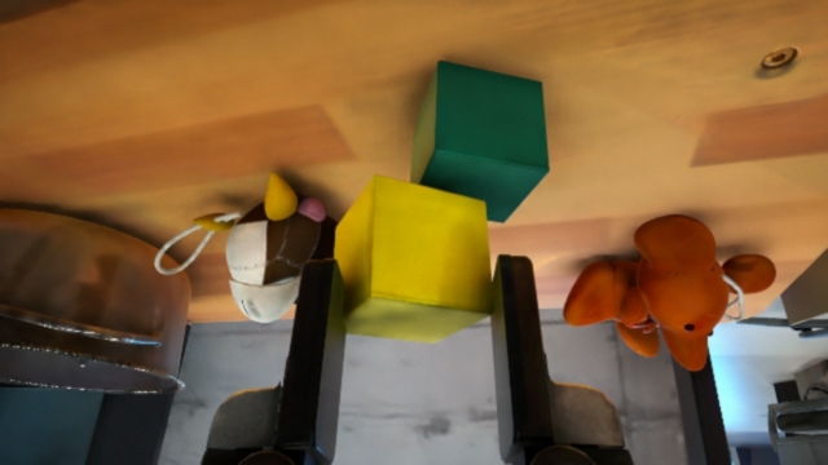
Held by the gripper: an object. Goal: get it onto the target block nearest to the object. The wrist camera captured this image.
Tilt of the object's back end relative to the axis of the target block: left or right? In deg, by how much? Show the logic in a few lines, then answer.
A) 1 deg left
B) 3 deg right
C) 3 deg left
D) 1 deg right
Leading end at (407, 214)
20 mm back along its center line: (407, 287)
If it were straight, that would be at (402, 287)
The difference has a component of 4.9 px right
At about 4.18 px/mm, that's 4.9 / 4.18 = 1.2 mm
Its back end leans asin(1.2 / 20) = 3° that way, so its leading end points left
Final answer: B
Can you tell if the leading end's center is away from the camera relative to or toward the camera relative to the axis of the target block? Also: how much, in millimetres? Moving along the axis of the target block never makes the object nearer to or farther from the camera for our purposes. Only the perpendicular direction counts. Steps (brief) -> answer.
Leading end at (407, 214), target block at (473, 191)
Gap along the axis ≈ 7.8 mm
Pushed straight on, it lands at (409, 188)
Its miss has a component of 1.7 px toward the camera
Scale that way ≈ 1.98 px/mm
Offset = 1.7 / 1.98 = 0.9 mm
Final answer: toward, 0.9 mm
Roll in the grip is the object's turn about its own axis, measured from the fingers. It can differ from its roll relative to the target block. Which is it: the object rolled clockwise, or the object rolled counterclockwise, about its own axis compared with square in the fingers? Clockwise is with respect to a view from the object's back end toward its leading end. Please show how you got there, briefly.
Across its leading end, its midline runs from (353, 202) to (456, 225)
Square in the fingers, that would run from (350, 215) to (464, 212)
So it's rolled about 27° clockwise
Final answer: clockwise
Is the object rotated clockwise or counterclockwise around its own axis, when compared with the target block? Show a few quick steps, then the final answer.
Across its leading end, its midline runs from (353, 202) to (456, 225)
Matched to the target block, that would run from (350, 208) to (461, 219)
So it's rolled about 12° clockwise
Final answer: clockwise
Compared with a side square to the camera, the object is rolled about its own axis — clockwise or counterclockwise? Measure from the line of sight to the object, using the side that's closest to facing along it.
clockwise
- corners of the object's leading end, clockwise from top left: (374, 172), (486, 200), (431, 245), (335, 226)
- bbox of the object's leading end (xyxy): [335, 172, 486, 245]
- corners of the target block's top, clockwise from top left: (434, 150), (551, 171), (504, 224), (407, 209)
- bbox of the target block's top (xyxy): [407, 150, 551, 224]
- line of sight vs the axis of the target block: 59 deg
